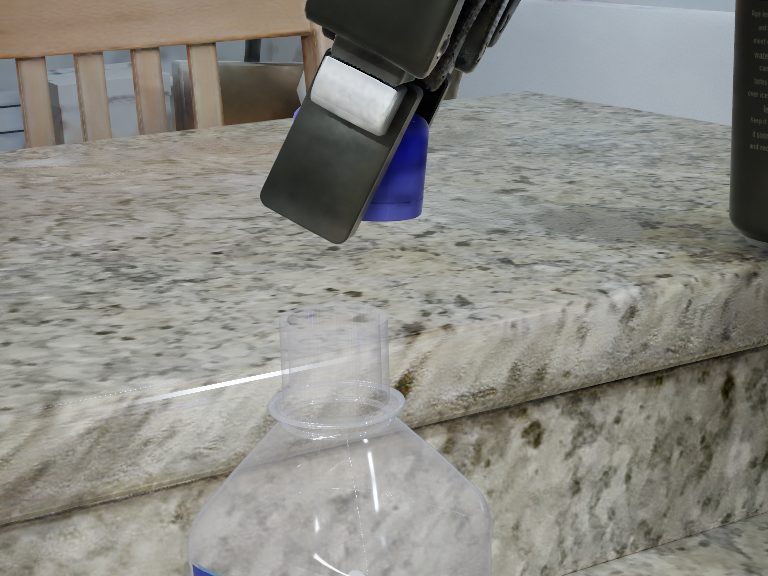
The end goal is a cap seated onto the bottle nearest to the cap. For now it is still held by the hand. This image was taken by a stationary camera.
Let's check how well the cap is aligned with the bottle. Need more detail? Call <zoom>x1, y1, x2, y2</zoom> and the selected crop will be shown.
<zoom>200, 150, 440, 390</zoom>
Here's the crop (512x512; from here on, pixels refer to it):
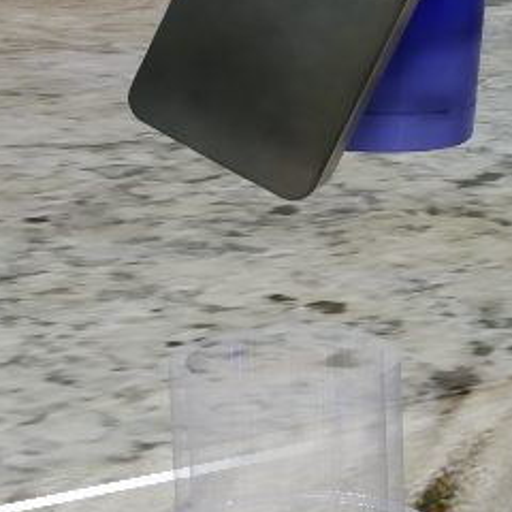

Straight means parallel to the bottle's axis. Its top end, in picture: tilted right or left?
right

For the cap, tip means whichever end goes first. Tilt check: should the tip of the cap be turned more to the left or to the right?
right

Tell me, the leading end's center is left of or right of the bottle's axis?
right

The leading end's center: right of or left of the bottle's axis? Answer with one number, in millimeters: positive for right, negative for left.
5.5

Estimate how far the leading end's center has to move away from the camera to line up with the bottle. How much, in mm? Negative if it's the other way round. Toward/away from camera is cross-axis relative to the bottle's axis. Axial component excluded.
0.3
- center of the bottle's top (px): (284, 358)
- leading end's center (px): (327, 121)
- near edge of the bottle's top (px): (284, 392)
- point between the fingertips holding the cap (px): (269, 127)
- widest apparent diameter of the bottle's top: 231 px
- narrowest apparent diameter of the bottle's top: 65 px
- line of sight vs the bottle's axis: 74°
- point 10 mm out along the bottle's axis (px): (281, 269)
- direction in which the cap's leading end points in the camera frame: [-0.10, 0.96, 0.24]
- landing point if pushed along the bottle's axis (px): (335, 357)
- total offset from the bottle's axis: 5.5 mm
